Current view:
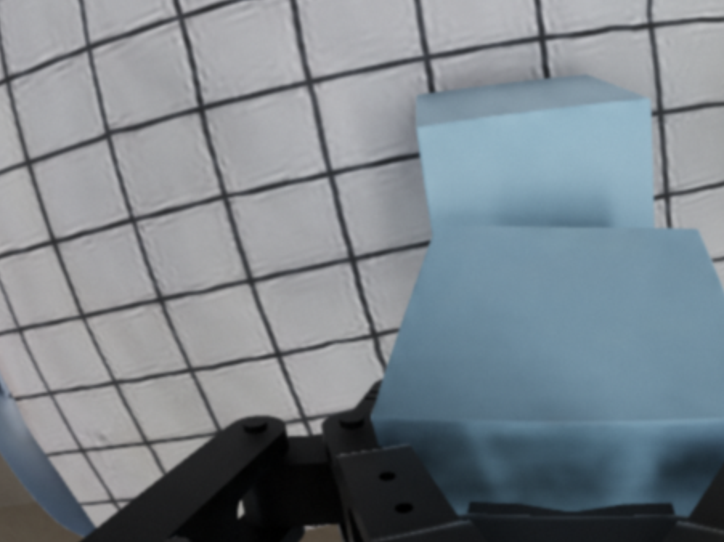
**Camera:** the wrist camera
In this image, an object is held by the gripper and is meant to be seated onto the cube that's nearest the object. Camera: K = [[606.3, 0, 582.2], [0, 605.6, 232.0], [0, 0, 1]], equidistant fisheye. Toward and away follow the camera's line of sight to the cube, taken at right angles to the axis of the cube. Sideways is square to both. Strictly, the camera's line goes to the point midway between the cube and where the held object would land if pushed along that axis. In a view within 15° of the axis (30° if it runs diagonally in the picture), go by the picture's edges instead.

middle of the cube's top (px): (547,223)
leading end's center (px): (565,333)
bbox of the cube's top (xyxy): [414, 97, 658, 343]
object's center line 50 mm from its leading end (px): (568,467)
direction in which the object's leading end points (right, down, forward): [-0.04, -0.48, 0.88]
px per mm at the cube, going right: 3.3
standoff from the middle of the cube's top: 23.3 mm
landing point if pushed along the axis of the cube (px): (548,297)
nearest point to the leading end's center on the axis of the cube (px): (565,252)
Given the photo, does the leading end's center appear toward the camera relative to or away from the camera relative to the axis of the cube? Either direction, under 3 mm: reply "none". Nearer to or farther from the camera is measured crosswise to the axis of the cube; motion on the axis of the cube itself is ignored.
away
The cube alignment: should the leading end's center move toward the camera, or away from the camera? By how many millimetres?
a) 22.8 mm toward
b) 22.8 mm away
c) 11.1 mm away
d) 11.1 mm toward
a
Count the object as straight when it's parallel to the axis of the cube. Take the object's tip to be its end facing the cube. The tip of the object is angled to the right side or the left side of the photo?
It is angled to the right side.
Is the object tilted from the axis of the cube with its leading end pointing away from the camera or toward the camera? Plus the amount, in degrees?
toward, 2°
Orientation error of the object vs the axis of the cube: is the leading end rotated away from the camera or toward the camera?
toward
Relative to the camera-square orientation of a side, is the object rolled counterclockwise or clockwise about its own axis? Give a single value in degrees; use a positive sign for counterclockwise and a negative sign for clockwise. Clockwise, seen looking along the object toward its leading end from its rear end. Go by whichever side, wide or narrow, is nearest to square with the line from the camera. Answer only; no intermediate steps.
-2
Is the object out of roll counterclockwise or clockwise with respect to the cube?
clockwise
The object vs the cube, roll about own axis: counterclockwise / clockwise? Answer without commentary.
clockwise
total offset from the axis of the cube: 25.3 mm
